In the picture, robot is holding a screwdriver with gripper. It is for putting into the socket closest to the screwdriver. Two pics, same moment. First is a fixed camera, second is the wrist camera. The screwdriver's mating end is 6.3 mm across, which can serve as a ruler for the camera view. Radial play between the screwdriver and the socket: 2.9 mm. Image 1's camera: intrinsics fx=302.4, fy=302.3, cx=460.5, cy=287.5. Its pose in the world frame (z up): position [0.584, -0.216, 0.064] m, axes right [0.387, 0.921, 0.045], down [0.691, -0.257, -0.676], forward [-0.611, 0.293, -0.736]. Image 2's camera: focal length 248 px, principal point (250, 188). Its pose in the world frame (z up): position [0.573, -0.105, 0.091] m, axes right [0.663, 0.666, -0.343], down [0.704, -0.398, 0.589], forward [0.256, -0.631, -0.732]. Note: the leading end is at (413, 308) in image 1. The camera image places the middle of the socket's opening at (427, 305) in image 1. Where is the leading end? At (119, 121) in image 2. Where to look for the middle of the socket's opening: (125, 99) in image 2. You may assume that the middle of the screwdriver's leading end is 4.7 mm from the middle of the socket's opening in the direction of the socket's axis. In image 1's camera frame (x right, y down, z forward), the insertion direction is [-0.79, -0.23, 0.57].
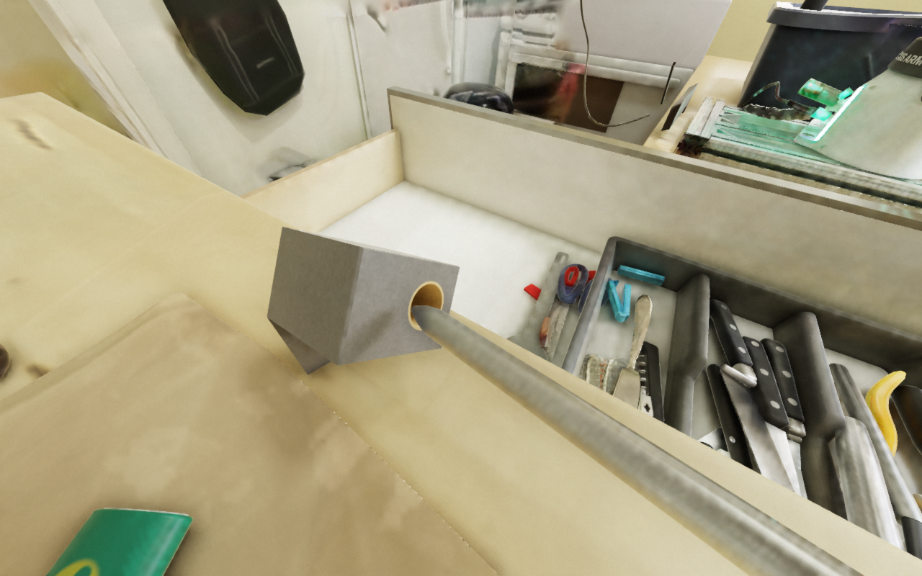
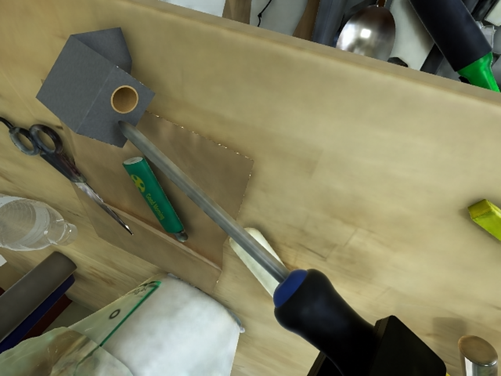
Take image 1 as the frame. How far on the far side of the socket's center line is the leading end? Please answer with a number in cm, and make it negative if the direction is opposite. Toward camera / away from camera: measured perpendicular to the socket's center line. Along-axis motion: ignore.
-0.97
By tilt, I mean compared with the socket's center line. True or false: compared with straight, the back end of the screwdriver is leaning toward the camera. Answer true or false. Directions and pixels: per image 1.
true
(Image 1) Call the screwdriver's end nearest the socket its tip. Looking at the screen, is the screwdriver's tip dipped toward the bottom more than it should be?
No
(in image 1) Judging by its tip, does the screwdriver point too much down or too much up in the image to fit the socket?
up
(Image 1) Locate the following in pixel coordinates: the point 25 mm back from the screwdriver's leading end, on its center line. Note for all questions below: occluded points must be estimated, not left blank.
(494, 362)
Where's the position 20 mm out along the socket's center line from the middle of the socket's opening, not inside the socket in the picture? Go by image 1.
(489, 328)
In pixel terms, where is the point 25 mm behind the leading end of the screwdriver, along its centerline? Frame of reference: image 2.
(154, 155)
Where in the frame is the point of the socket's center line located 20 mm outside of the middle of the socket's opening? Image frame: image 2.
(152, 119)
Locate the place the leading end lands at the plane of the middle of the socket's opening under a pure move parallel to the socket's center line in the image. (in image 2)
(113, 116)
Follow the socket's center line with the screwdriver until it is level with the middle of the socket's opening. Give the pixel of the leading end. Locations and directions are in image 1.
(400, 303)
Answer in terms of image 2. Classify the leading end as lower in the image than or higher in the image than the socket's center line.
Lower
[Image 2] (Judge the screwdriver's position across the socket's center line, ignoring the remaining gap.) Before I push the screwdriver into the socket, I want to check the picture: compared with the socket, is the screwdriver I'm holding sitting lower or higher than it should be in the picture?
lower
